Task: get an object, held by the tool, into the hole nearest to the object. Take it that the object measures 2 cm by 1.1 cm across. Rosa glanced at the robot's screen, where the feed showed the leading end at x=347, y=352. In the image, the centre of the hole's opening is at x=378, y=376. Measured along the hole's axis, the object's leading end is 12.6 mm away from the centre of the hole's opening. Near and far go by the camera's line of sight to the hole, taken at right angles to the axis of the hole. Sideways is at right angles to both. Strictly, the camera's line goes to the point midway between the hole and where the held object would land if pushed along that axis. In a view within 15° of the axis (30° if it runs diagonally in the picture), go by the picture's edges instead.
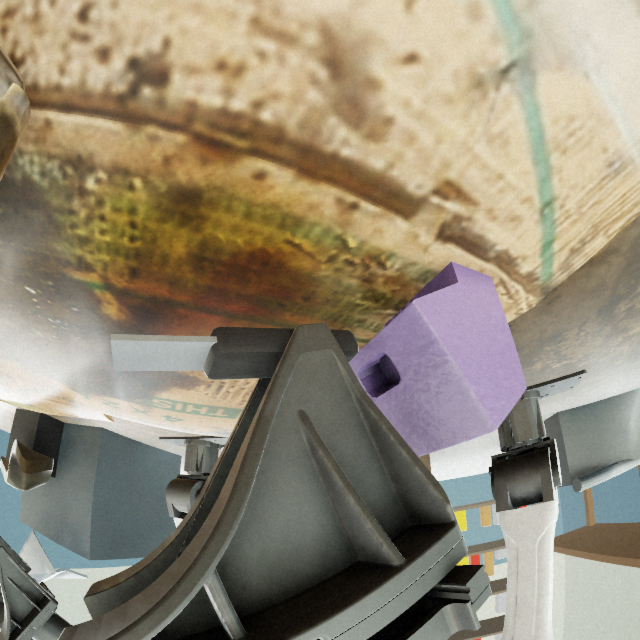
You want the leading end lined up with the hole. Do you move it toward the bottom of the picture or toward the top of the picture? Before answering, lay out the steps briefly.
Leading end at x=347, y=352, hole at x=378, y=376
Gap along the axis ≈ 12.6 mm
Pushed straight in, it lands at x=368, y=342
Its miss has a component of 34.1 px toward the top of the picture
Scale that way ≈ 2.33 px/mm
Offset = 34.1 / 2.33 = 14.6 mm
=> Down
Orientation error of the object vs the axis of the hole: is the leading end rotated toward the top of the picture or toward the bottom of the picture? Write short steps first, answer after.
Leading end at x=347, y=352
50 mm back along its center line: x=224, y=354
If it were straight, that would be at x=233, y=401
The difference has a component of 45.2 px toward the top of the picture
At about 3.07 px/mm, that's 45.2 / 3.07 = 14.7 mm
Its rear end leans asin(14.7 / 50) = 17° that way, so its leading end points toward the bottom of the picture
=> Down
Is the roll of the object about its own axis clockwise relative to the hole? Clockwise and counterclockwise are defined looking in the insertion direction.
No
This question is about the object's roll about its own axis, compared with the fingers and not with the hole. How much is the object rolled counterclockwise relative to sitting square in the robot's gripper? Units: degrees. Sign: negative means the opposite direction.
6
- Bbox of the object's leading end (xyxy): [333, 333, 361, 370]
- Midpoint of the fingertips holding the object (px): x=295, y=340
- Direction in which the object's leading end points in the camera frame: [0.84, 0.04, 0.55]
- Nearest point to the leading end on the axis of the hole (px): x=357, y=387
